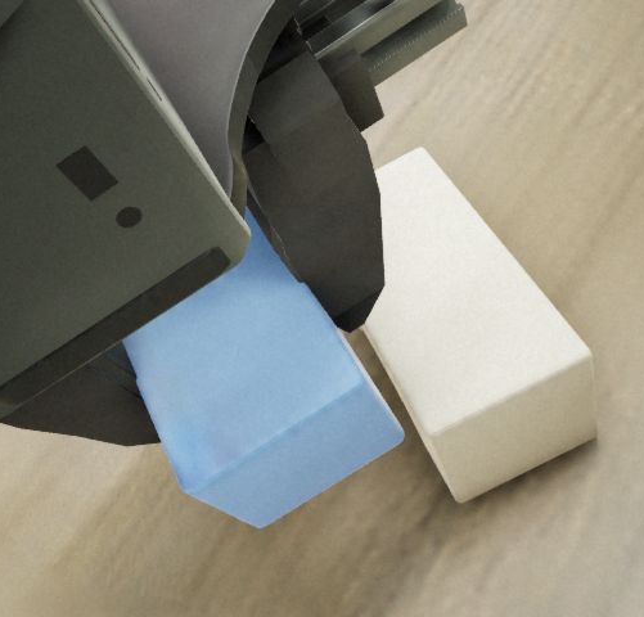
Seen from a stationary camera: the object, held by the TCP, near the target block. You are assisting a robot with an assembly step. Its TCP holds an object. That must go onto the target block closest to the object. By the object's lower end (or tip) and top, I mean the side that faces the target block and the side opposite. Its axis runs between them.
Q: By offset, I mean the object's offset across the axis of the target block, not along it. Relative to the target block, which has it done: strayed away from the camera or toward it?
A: toward

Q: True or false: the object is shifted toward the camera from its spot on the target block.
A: True

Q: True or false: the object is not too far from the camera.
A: True

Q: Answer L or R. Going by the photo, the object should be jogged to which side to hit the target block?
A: R

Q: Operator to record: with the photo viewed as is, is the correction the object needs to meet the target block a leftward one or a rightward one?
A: Rightward

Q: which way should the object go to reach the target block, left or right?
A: right

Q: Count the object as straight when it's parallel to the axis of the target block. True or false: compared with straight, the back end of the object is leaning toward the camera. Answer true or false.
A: true

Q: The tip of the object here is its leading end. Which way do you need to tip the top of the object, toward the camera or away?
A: away

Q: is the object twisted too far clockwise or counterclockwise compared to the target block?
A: counterclockwise
